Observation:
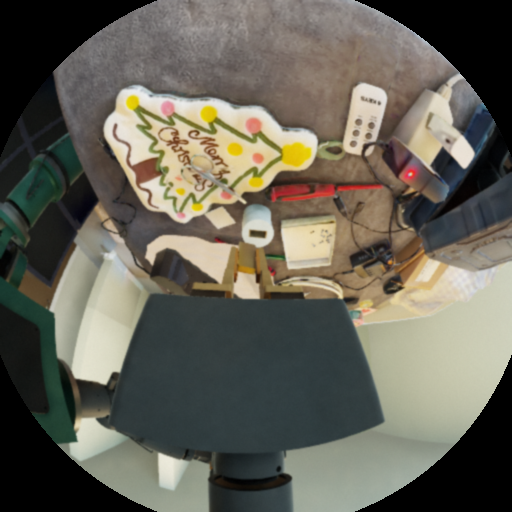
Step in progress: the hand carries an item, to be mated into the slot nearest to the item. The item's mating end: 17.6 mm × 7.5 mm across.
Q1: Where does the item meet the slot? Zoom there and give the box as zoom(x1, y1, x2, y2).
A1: zoom(190, 210, 290, 310)
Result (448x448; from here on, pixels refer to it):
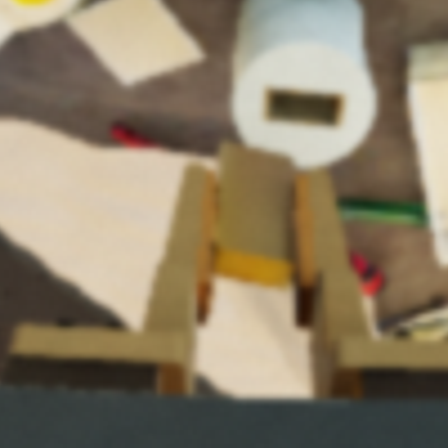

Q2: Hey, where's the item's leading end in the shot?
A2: [254, 160]

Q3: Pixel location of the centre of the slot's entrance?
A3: [303, 107]

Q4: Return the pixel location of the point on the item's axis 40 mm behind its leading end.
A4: [256, 268]

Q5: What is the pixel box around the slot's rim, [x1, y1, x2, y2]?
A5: [266, 89, 341, 125]

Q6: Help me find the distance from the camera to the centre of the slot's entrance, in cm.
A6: 22.9 cm

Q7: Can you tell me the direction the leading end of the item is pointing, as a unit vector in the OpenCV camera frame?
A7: [-0.05, -0.57, 0.82]

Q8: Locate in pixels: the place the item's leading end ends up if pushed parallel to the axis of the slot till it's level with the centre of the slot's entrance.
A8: [254, 96]

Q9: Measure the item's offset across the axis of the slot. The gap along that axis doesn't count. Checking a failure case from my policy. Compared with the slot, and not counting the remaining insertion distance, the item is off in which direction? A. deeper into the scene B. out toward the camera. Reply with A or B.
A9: B

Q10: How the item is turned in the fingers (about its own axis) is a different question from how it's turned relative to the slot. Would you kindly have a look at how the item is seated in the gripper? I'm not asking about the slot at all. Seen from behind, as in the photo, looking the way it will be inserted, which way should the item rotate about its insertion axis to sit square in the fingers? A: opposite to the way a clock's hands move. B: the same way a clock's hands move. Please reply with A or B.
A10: A

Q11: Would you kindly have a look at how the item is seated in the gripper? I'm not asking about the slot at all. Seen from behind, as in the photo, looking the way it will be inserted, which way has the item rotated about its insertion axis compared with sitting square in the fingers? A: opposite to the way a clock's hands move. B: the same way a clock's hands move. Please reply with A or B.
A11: B

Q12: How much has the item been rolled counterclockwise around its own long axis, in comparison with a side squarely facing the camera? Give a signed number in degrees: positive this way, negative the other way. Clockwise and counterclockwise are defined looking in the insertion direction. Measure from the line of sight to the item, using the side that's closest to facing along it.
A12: -16

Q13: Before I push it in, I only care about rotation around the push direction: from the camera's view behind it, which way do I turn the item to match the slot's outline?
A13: Counterclockwise

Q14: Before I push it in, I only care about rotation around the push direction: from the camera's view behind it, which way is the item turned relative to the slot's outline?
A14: Clockwise
